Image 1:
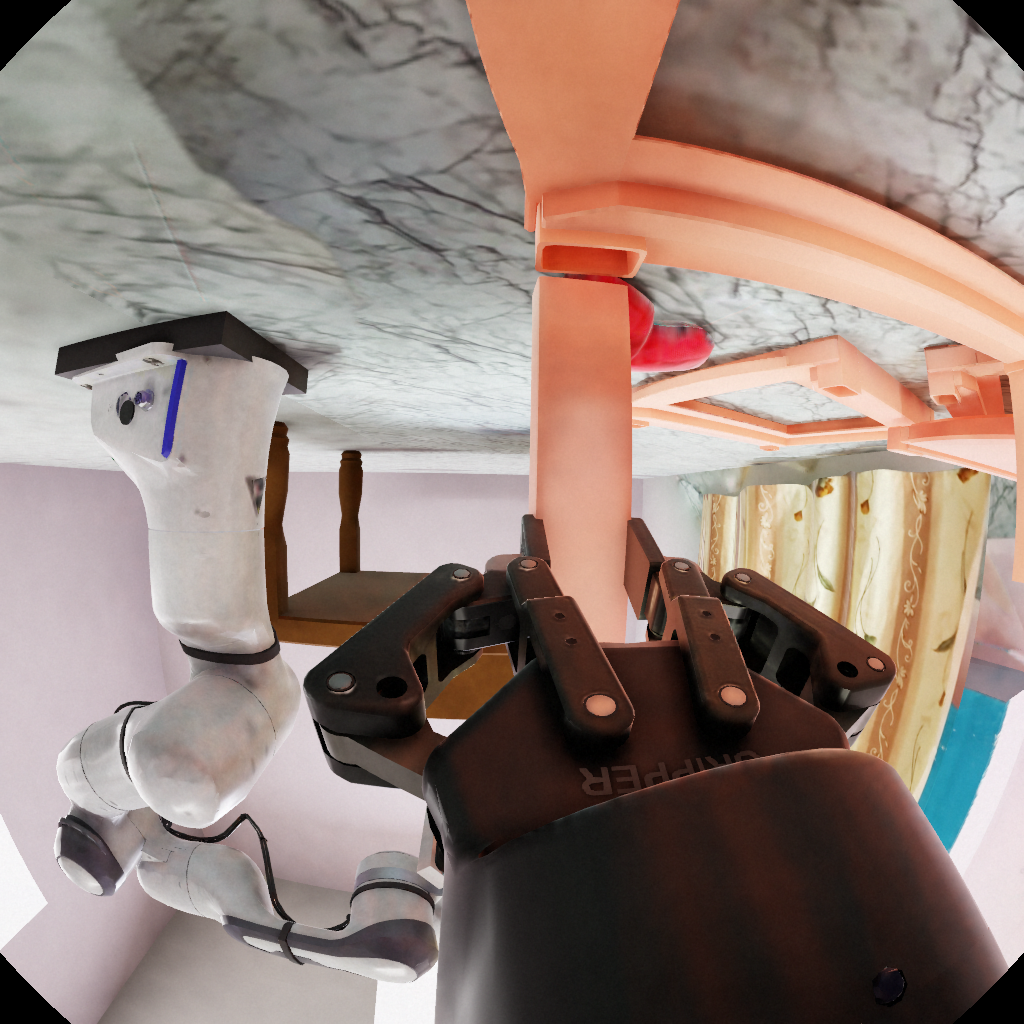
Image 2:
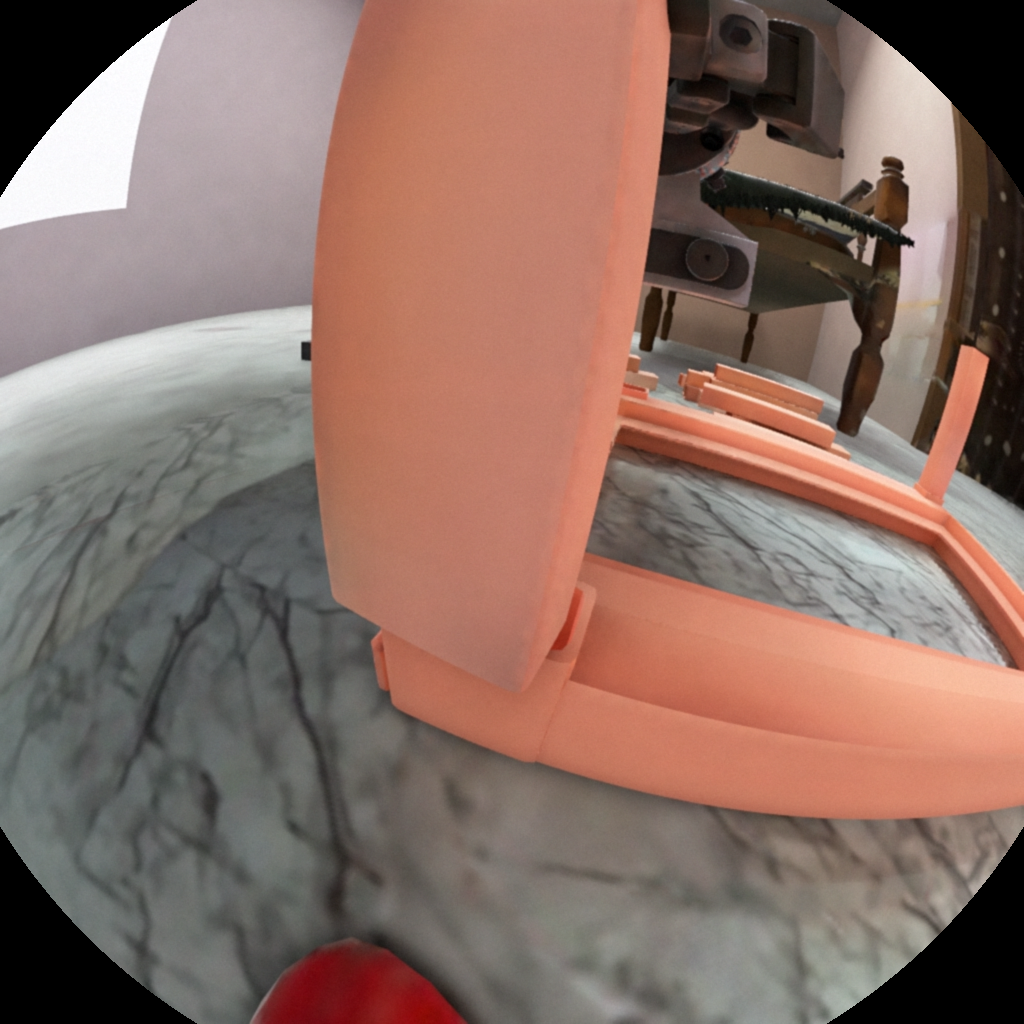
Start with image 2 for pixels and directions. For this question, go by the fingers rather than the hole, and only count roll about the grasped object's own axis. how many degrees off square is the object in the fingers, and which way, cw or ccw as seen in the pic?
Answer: 3° cw
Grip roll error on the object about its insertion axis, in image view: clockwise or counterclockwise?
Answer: clockwise
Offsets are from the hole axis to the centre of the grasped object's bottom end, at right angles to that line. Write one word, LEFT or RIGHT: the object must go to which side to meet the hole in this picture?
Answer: RIGHT
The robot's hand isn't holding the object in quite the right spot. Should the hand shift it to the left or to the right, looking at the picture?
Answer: It should shift it to the right.
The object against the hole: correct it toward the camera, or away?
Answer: away
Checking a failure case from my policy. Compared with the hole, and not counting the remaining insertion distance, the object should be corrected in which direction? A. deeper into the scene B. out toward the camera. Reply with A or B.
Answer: A
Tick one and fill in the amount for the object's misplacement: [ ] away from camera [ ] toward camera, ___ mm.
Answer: Toward camera, 13 mm
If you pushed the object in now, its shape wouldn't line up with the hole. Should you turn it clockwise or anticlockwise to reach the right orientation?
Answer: Turn it anticlockwise.
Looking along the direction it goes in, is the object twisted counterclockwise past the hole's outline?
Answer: No.
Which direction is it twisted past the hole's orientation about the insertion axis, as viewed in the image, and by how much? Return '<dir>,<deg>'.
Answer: clockwise,5
